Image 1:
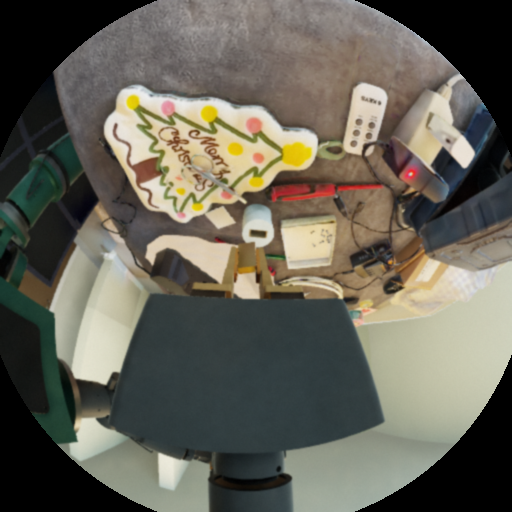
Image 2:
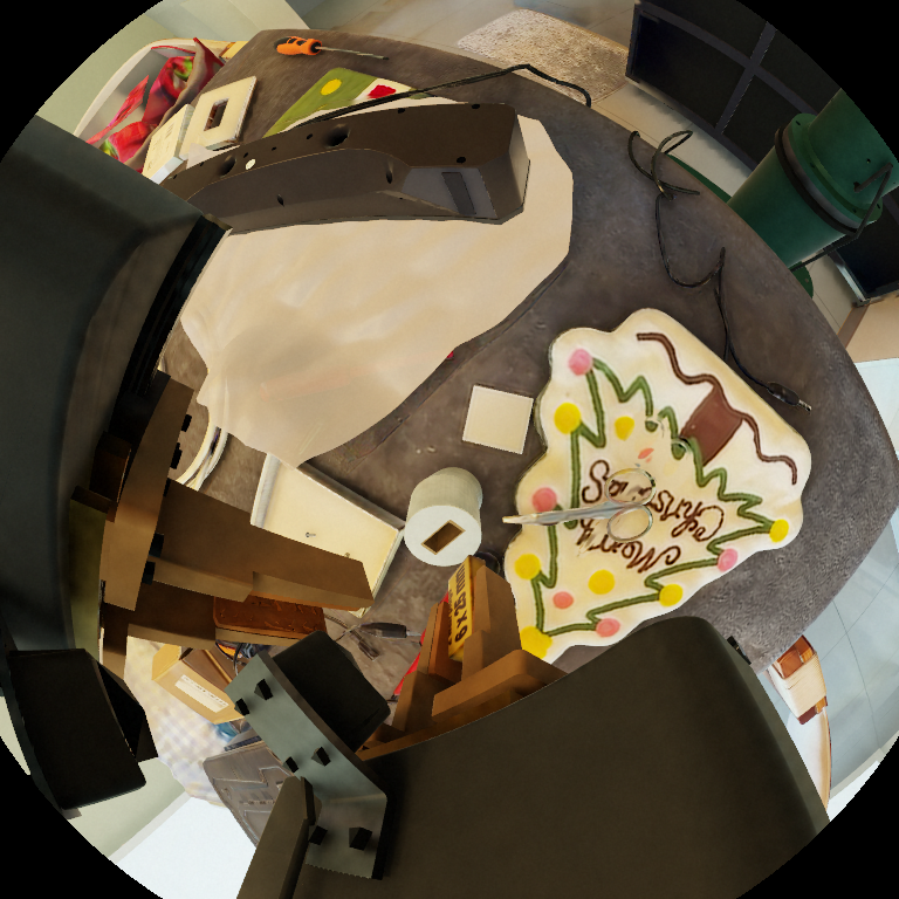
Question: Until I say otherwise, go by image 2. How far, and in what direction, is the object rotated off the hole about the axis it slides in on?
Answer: 14 degrees counterclockwise

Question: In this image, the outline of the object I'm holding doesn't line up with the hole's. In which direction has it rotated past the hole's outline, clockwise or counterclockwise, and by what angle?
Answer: Counterclockwise, 14°.

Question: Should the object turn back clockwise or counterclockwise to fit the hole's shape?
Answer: clockwise

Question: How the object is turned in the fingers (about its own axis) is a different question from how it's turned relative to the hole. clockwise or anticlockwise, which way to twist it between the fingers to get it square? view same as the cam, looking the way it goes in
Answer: clockwise

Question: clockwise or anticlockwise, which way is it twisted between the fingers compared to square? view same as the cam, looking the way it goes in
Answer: anticlockwise

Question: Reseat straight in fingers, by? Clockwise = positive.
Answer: +11°

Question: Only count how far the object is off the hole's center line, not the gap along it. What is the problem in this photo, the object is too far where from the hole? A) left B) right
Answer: B

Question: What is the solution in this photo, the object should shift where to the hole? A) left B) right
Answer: A

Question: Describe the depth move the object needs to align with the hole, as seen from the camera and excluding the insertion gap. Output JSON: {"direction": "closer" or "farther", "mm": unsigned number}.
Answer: {"direction": "farther", "mm": 8}

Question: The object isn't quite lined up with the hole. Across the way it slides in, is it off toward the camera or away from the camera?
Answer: toward

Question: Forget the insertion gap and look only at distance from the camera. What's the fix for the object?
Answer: Move it away from the camera.
